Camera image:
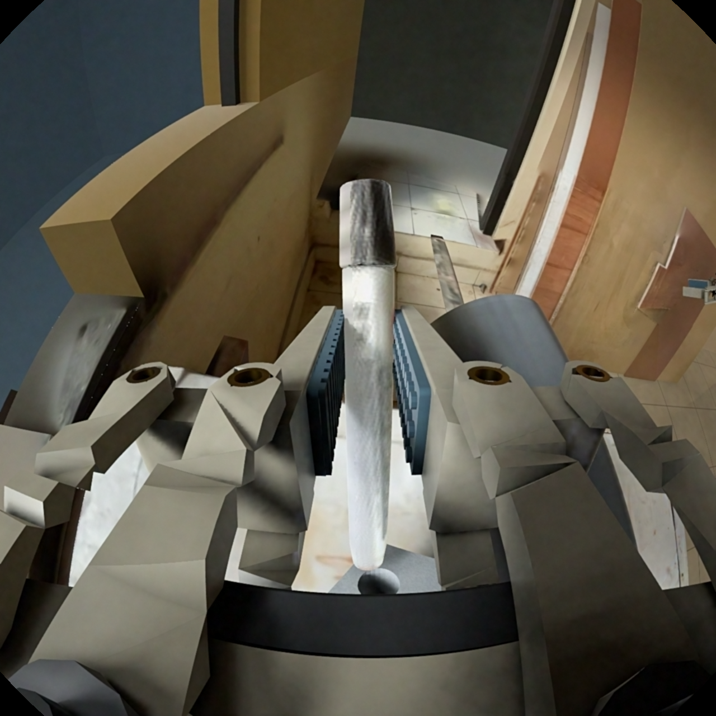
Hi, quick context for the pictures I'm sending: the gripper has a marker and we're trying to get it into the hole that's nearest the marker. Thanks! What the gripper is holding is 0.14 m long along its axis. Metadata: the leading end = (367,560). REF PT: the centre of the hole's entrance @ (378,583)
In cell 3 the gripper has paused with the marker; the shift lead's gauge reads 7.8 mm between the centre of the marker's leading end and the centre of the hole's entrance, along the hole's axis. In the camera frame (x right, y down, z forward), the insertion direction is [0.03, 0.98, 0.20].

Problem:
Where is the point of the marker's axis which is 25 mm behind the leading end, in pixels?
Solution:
(367,518)

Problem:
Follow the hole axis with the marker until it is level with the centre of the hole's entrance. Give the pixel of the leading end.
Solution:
(367,572)

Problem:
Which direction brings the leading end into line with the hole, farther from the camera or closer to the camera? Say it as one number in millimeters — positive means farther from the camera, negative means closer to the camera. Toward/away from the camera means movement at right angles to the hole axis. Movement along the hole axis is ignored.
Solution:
-7

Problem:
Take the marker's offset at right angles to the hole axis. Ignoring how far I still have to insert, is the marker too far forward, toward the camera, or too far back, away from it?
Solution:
It's too far back.

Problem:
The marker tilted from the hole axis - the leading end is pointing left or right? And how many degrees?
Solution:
1.0° left

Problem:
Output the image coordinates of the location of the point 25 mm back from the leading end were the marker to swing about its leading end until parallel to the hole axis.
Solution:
(366,517)

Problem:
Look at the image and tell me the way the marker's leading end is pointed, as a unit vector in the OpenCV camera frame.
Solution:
[0.01, 0.98, 0.21]
